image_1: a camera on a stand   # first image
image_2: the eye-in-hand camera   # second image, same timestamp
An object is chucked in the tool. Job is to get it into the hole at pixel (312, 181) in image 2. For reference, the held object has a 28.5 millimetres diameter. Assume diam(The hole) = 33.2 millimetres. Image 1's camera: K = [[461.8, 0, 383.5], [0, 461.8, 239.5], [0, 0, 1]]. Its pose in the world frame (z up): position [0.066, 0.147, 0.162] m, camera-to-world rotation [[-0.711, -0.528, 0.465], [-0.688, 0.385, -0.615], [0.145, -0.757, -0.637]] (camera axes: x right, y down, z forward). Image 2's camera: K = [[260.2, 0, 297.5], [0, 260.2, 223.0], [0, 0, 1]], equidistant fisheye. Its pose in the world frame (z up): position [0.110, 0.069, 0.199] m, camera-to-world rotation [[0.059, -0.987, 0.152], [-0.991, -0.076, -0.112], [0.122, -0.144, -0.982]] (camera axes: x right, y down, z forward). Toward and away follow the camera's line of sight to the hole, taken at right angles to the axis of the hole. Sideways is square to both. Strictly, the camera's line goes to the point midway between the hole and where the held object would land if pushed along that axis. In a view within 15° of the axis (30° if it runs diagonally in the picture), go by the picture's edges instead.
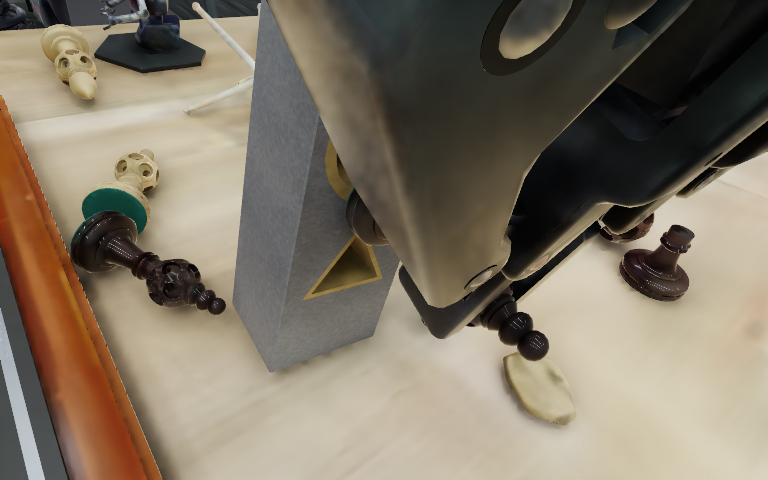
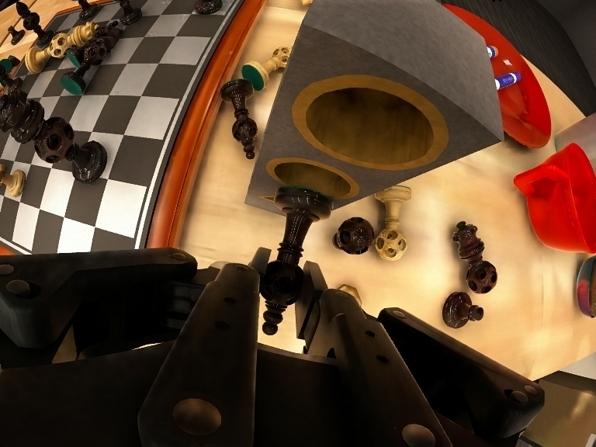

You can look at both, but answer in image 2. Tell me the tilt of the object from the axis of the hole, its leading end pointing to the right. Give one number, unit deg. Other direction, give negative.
0
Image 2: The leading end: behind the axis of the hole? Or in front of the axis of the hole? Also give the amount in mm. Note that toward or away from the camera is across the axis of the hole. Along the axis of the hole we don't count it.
behind, 17.2 mm
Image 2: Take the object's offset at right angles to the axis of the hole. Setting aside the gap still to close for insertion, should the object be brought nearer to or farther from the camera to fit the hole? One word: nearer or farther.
nearer
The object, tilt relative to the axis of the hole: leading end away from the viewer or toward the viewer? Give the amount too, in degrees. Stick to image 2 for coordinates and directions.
toward, 1 degree
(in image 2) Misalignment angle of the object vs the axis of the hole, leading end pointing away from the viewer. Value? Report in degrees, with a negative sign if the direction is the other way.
-1
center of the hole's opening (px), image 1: [385, 146]
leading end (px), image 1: [382, 197]
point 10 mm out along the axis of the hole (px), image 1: [404, 163]
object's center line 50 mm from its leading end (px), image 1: [489, 305]
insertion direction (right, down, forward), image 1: [-0.56, -0.60, 0.58]
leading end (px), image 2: [306, 196]
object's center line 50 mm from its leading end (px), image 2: [277, 298]
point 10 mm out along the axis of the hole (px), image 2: [306, 203]
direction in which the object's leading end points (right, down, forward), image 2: [0.27, -0.95, 0.16]
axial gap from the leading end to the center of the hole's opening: 2.0 mm
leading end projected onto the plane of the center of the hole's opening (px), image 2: [307, 192]
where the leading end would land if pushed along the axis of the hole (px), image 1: [378, 193]
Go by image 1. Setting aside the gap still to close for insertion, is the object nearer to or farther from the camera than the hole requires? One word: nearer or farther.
farther
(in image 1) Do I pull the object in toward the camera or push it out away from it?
Pull it in toward the camera, 12.4 mm.
